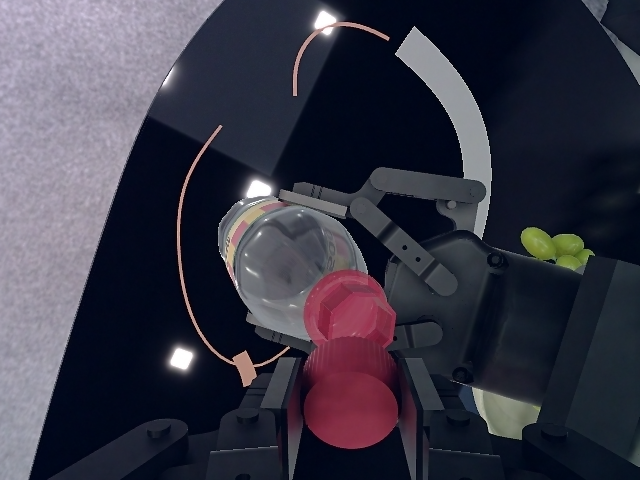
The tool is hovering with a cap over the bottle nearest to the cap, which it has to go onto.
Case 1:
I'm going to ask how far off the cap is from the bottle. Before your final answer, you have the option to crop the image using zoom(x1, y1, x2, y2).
zoom(180, 210, 450, 480)
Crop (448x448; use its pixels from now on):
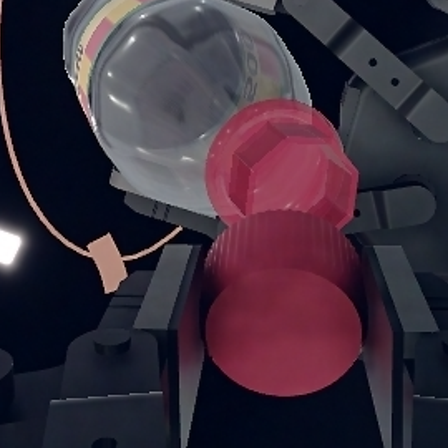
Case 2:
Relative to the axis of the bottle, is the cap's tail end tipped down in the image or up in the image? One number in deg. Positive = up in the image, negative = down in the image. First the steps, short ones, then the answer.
Leading end at (282, 278)
10 mm back along its center line: (282, 311)
If it were straight, that would be at (301, 300)
The difference has a component of 10.9 px down in the image
At about 5.25 px/mm, that's 10.9 / 5.25 = 2.1 mm
Its tail end leans asin(2.1 / 10) = 12° that way, so its leading end points up in the image
=> -12
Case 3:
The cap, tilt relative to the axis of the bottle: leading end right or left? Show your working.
Leading end at (282, 278)
10 mm back along its center line: (282, 311)
If it were straight, that would be at (301, 300)
The difference has a component of 17.1 px left
At about 5.28 px/mm, that's 17.1 / 5.28 = 3.2 mm
Its tail end leans asin(3.2 / 10) = 19° that way, so its leading end points right
=> right
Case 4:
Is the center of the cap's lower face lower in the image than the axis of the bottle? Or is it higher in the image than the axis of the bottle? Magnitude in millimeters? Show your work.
Leading end at (282, 278), bottle at (303, 193)
Gap along the axis ≈ 8.6 mm
Pushed straight on, it lands at (268, 260)
Its miss has a component of 63.7 px down in the image
Scale that way ≈ 4.77 px/mm
Offset = 63.7 / 4.77 = 13.4 mm
=> 13.4 mm lower
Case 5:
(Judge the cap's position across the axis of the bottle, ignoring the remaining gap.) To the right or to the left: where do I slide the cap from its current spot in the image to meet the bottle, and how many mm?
To the right, 7.3 mm
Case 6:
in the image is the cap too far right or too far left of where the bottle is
too far left
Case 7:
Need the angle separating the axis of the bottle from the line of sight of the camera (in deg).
28
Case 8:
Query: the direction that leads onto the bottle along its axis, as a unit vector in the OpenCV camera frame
[-0.28, -0.14, 0.95]
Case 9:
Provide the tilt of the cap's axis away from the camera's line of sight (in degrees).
36
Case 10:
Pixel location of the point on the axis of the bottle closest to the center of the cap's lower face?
(319, 207)
